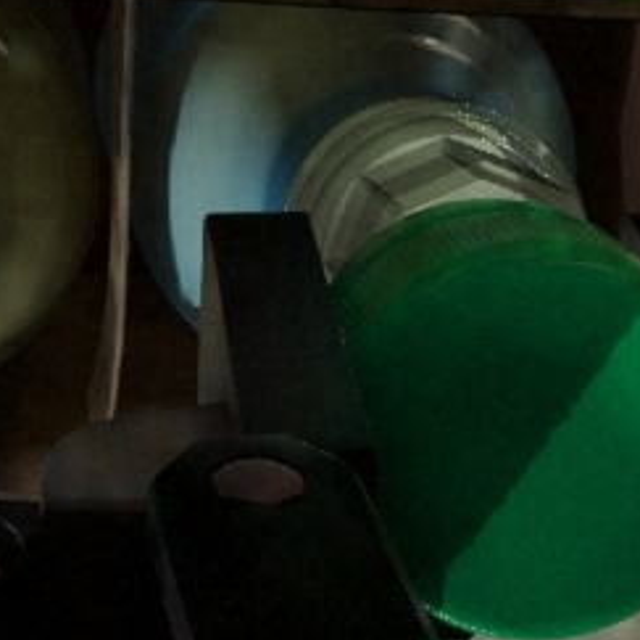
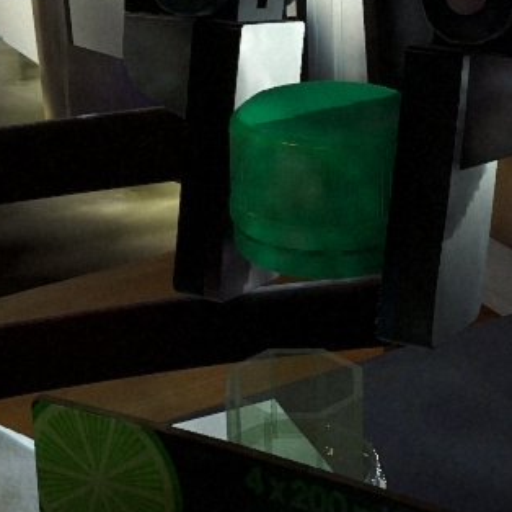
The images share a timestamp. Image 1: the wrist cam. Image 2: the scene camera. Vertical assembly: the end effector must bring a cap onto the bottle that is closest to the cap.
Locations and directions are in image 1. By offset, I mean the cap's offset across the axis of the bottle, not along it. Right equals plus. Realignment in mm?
5 mm

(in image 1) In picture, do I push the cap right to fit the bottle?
Yes

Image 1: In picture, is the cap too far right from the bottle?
No

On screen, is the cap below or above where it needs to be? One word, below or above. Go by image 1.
below
